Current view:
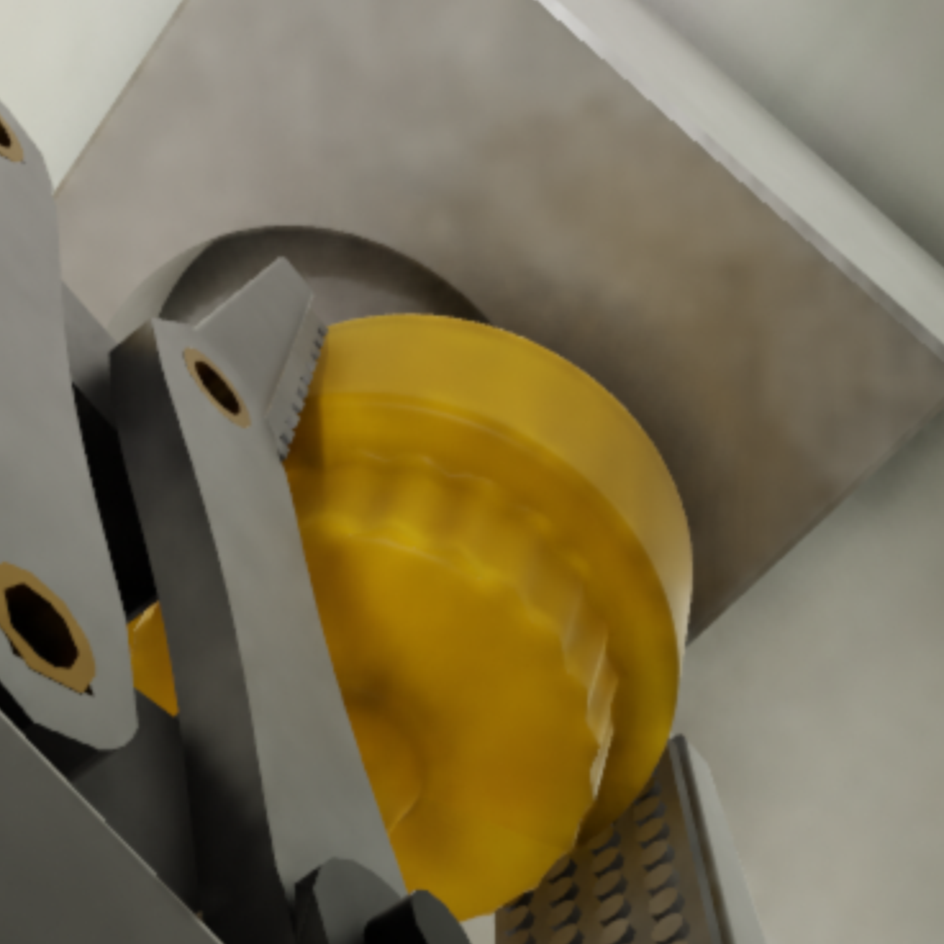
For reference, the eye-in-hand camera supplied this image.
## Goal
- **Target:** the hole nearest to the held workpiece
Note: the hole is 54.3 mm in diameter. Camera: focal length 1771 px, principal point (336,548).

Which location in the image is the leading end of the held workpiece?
(426,558)
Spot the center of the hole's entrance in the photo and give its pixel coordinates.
(307,478)
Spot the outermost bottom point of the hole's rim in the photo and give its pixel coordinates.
(308,704)
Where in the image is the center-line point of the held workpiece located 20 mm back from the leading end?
(386,661)
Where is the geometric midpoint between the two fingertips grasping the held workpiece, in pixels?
(412,588)
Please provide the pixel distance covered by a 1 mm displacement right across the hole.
8.8
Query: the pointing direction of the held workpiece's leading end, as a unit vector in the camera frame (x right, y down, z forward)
[0.23, -0.47, 0.85]
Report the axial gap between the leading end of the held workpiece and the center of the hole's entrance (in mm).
6.4
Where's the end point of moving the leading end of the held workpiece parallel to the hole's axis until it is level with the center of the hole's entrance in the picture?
(443,537)
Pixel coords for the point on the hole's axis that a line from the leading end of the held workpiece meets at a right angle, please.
(286,498)
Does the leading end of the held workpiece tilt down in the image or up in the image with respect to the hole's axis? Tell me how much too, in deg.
6 deg up
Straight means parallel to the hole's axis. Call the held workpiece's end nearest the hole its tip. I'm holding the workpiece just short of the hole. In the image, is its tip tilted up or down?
Up
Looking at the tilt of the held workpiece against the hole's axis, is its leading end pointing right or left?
left
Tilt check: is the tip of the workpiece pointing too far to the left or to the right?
left
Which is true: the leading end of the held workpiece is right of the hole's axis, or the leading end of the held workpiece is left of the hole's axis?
right
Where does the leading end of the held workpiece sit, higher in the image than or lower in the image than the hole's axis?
lower
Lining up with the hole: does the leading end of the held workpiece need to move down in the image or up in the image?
up
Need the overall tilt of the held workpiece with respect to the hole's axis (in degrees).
9
